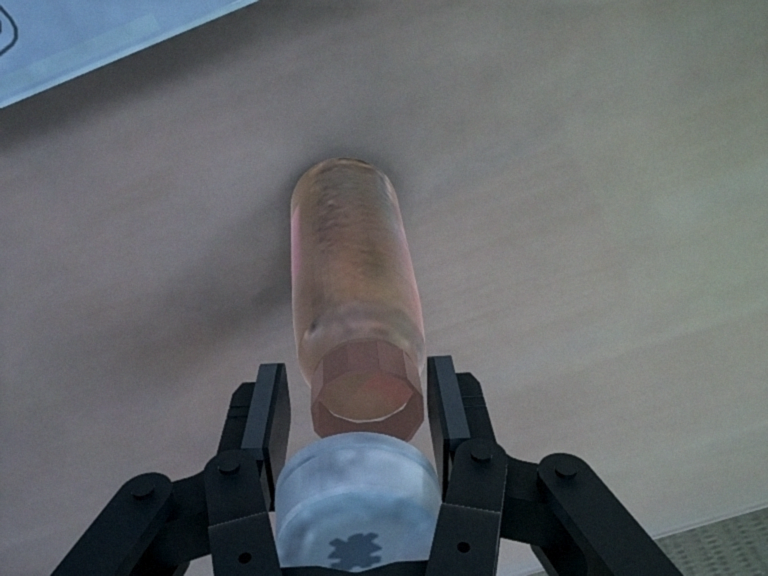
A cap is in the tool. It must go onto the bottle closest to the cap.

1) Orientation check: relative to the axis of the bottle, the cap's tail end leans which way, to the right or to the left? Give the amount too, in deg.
0.2 degrees left
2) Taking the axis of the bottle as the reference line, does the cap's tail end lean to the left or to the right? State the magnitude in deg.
0.2 degrees left
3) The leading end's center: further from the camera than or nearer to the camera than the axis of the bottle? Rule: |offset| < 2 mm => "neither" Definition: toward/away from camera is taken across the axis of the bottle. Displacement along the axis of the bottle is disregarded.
Nearer
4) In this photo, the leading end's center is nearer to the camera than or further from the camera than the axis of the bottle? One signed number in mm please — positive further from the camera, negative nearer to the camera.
-7.4
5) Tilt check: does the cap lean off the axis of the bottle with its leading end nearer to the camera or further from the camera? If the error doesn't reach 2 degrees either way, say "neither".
neither
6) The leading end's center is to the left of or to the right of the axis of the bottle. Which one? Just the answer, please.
Left
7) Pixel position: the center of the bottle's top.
(368, 414)
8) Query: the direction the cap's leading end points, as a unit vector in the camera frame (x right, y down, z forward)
[-0.06, -0.51, 0.86]
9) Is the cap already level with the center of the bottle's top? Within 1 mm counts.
No
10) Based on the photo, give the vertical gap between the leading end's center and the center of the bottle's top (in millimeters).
37.3
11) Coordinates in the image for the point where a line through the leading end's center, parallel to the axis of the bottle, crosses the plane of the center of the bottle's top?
(354, 396)
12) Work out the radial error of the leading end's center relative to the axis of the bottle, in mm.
8.3
